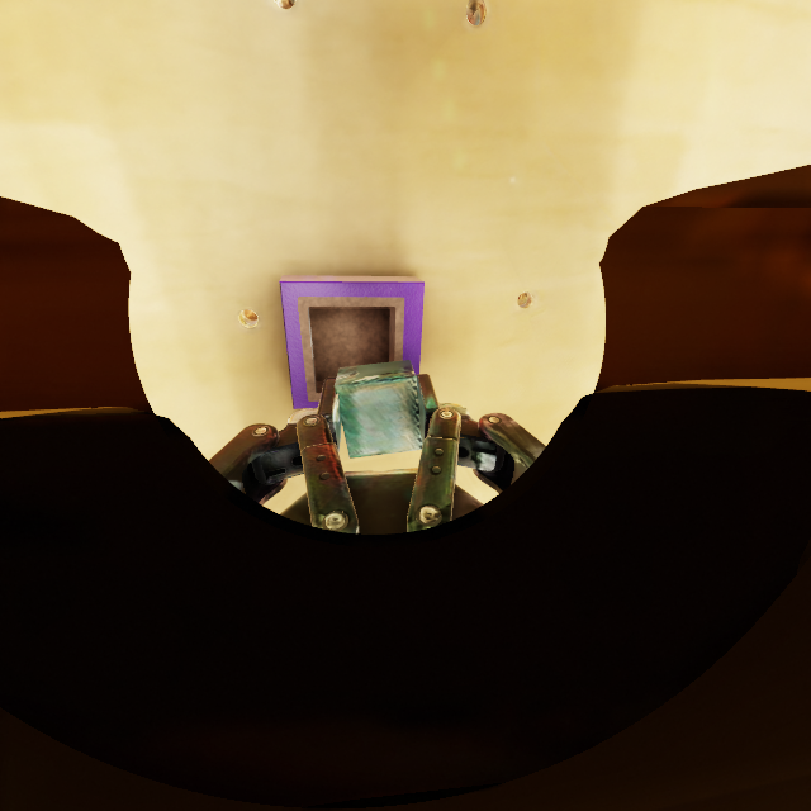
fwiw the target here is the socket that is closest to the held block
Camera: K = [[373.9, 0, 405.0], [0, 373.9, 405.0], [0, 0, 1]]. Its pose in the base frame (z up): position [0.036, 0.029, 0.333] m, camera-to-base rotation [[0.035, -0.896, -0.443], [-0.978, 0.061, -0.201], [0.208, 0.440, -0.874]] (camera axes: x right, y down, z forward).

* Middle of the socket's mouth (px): (353, 351)
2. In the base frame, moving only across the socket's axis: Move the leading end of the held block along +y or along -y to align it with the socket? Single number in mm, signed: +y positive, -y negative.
12.8
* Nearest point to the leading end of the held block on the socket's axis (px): (354, 355)
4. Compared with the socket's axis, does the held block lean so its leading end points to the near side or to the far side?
Far side
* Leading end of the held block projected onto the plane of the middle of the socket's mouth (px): (377, 392)
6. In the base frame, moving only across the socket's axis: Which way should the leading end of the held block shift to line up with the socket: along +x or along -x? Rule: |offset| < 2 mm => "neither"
+x
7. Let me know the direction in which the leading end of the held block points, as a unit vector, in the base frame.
[-0.03, -0.13, -0.99]
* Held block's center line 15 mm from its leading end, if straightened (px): (383, 409)
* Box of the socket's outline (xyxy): [307, 306, 395, 393]
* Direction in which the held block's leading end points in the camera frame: [-0.08, -0.42, 0.90]
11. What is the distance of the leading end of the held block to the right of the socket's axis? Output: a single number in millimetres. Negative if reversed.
5.6
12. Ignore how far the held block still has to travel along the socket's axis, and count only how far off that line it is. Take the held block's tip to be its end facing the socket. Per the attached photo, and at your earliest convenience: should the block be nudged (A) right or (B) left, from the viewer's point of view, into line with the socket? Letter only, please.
B
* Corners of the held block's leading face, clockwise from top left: (338, 367), (410, 358), (417, 425), (351, 433)
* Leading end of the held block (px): (379, 397)
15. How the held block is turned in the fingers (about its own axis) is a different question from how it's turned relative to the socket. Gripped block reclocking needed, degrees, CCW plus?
-6°
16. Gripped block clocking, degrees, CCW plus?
+6°
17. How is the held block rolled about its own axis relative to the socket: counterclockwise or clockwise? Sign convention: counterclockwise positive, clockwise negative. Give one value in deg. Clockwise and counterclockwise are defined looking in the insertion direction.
8
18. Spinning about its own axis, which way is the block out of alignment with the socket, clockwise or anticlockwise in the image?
It's out anticlockwise.
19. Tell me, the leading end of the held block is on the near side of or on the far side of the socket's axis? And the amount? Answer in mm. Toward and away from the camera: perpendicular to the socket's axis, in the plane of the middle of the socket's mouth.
Far side, 27.2 mm
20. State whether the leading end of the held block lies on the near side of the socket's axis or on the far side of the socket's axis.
Far side
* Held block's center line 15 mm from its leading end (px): (380, 409)
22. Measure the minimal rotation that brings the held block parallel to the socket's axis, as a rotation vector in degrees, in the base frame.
[8, -2, 0]
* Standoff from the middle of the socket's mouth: 6.6 mm
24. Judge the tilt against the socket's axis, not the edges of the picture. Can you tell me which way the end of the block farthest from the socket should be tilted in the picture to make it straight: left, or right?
Right
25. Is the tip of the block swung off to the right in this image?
Yes.
